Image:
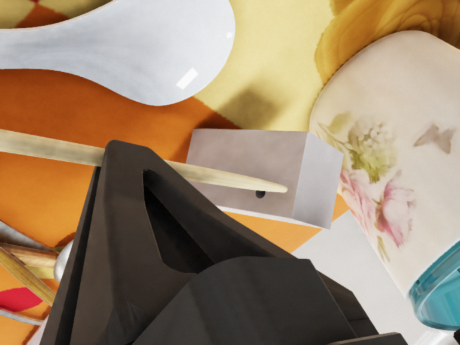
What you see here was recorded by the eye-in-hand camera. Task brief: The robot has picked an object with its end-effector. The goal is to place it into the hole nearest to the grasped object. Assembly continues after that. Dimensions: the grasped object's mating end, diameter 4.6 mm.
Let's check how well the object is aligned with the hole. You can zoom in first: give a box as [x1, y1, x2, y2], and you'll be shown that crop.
[230, 130, 360, 260]
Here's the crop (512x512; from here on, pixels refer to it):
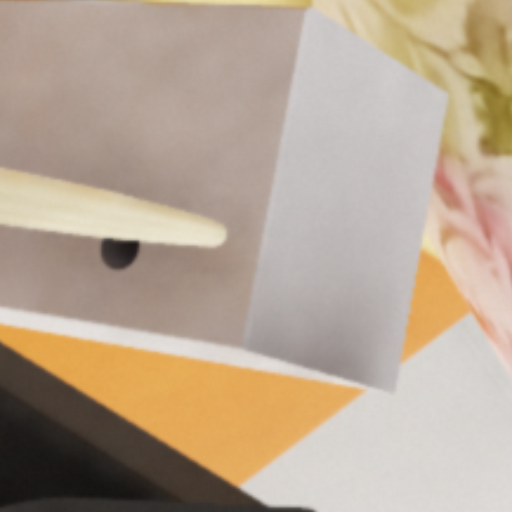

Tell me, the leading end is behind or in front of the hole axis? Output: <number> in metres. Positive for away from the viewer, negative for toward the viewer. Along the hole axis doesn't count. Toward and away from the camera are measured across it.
-0.014

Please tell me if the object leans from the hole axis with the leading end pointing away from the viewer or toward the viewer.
toward

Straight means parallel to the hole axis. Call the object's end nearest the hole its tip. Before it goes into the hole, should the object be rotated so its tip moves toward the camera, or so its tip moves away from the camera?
It should be rotated so its tip moves away from the camera.

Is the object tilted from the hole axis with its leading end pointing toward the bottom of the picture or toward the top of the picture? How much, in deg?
7.2° up

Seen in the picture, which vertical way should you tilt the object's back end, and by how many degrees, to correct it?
Up, 7.2°
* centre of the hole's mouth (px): [119, 247]
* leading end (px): [219, 234]
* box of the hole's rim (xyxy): [100, 224, 139, 270]
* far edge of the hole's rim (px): [102, 240]
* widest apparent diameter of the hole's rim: 46 px
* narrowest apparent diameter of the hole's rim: 38 px
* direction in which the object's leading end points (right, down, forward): [0.71, 0.13, 0.69]
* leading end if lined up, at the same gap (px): [105, 242]
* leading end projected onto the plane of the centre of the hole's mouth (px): [233, 239]
